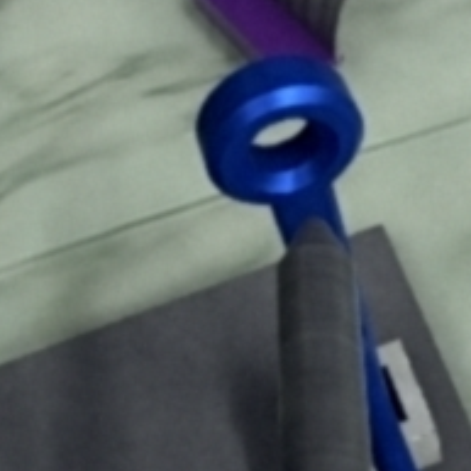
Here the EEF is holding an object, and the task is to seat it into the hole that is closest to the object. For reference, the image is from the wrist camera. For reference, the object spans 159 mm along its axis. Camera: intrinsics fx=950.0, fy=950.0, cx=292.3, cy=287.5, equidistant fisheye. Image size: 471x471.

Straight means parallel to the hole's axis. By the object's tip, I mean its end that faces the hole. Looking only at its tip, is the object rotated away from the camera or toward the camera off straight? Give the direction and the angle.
Away from the camera, 8.0°
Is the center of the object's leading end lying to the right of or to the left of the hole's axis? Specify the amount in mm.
Left, 0.5 mm
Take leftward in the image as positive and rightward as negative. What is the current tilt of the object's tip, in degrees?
-13.4°
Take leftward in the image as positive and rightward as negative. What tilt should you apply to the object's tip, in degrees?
13.4°
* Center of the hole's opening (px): (289, 156)
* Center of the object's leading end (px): (313, 225)
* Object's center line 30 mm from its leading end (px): (321, 383)
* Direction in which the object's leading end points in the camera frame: [-0.02, -0.77, 0.64]
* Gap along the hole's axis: 15.5 mm
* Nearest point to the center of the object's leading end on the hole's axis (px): (317, 225)
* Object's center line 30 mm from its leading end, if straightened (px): (376, 384)
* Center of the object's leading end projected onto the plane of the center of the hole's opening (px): (286, 156)
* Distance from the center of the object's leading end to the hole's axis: 0.6 mm
